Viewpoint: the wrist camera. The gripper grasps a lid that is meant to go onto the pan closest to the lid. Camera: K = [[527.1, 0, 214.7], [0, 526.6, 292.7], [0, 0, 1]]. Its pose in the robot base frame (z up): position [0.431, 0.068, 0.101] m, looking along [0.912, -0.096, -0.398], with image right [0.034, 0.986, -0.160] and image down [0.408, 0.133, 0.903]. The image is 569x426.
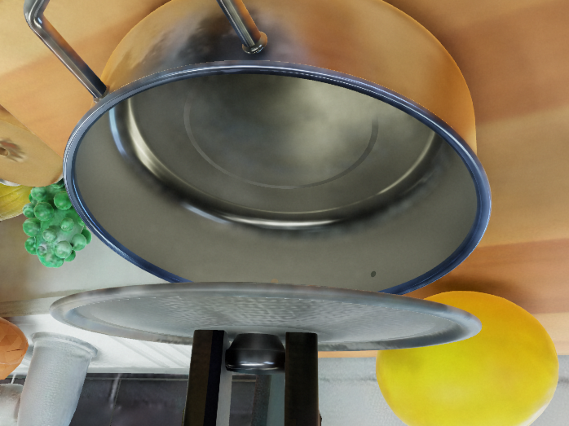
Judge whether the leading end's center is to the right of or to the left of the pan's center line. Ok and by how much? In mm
1.7 mm right

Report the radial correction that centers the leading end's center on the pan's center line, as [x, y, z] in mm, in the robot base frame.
[-10.3, -1.6, 0.0]

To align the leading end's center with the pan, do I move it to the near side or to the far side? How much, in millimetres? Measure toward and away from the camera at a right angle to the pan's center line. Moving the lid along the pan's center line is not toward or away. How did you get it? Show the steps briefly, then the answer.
Leading end at (258, 320), pan at (264, 228)
Gap along the axis ≈ 20.5 mm
Pushed straight on, it lands at (268, 249)
Its miss has a component of 20.3 px to the far side
Scale that way ≈ 1.98 px/mm
Offset = 20.3 / 1.98 = 10.3 mm
Final answer: 10.3 mm to the near side

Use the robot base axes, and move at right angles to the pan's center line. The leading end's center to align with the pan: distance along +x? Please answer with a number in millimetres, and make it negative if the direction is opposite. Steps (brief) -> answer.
Move right ≈ -1.7 mm, along [0.02, 1.00, 0.00]
Move to the far side ≈ -10.3 mm, along [1.00, -0.02, 0.00]
x: -1.7 × 0.02 + -10.3 × 1.0 = -10.3 mm
Final answer: -10.3

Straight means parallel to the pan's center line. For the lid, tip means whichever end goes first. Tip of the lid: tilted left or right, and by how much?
Left by 6°

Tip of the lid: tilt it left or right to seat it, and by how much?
Right by 6°

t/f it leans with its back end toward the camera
false

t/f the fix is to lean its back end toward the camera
true

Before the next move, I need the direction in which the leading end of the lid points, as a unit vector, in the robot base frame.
[-0.22, -0.10, -0.97]

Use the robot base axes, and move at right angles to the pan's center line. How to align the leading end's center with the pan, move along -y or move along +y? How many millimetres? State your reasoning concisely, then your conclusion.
Move right ≈ -1.7 mm, along [0.02, 1.00, 0.00]
Move to the far side ≈ -10.3 mm, along [1.00, -0.02, 0.00]
y: -1.7 × 1.0 + -10.3 × -0.02 = -1.5 mm
Final answer: 1.5 mm -y

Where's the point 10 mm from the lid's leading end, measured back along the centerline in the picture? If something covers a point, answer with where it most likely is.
(256, 361)

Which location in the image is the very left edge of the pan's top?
(68, 202)

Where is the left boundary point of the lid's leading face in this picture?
(62, 312)

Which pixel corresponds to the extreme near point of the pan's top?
(285, 65)

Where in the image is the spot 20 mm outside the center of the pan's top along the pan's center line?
(253, 302)

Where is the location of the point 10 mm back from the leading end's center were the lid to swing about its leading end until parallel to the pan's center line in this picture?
(252, 359)

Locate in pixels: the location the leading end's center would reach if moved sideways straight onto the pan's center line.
(253, 303)

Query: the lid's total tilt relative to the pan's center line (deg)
14
